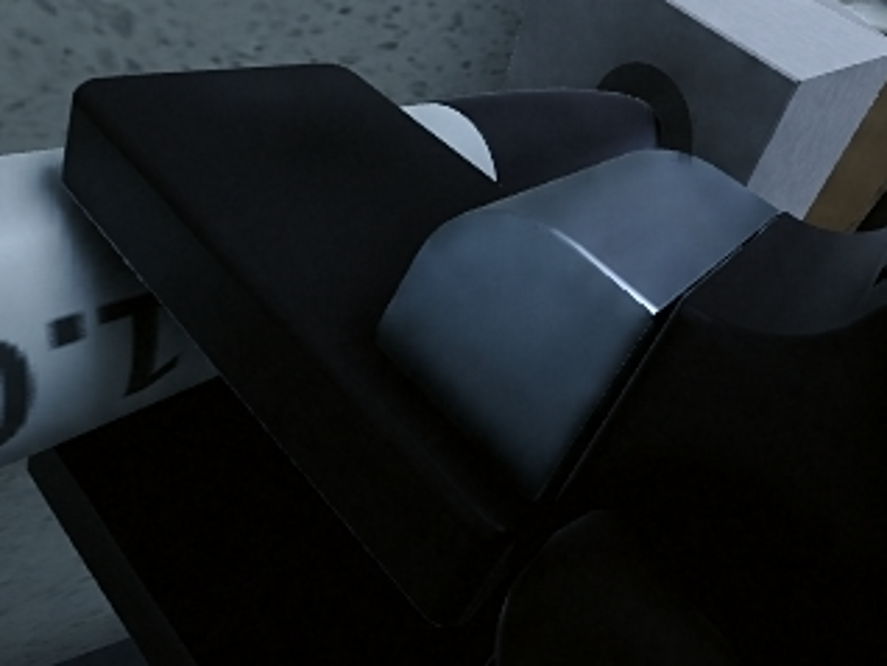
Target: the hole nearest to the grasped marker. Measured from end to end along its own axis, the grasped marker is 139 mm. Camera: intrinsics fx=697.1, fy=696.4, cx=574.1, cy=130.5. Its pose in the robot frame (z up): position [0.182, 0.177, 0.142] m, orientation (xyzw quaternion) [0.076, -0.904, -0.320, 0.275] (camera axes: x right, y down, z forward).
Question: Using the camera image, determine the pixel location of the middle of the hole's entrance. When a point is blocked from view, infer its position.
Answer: [636, 134]
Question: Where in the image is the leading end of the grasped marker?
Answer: [629, 134]
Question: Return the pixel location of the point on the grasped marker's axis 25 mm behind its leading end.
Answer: [554, 156]
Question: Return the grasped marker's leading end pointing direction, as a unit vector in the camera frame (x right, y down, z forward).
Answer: [0.52, -0.13, 0.84]
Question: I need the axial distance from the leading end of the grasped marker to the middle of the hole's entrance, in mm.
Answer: 2
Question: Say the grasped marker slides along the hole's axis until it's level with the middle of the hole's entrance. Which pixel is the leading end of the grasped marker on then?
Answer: [636, 132]
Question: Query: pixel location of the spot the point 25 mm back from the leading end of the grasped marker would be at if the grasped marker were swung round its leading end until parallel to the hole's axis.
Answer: [526, 165]
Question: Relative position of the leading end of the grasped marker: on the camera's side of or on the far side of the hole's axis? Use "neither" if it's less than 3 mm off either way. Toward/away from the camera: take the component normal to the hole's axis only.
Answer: neither
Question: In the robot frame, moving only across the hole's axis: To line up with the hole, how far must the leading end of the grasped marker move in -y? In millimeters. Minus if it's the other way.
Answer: 0
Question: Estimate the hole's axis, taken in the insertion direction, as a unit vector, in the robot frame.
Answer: [-0.97, 0.00, -0.25]
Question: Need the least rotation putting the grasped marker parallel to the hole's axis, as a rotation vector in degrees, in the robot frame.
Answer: [-3, 9, 11]
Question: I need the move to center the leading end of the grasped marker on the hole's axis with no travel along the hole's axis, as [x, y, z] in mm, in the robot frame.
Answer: [0.0, 0.4, 0.1]
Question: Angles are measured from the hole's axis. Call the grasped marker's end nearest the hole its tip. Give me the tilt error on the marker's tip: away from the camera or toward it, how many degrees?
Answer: Away from the camera, 14°
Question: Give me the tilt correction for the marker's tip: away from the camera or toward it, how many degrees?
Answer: Toward the camera, 14°
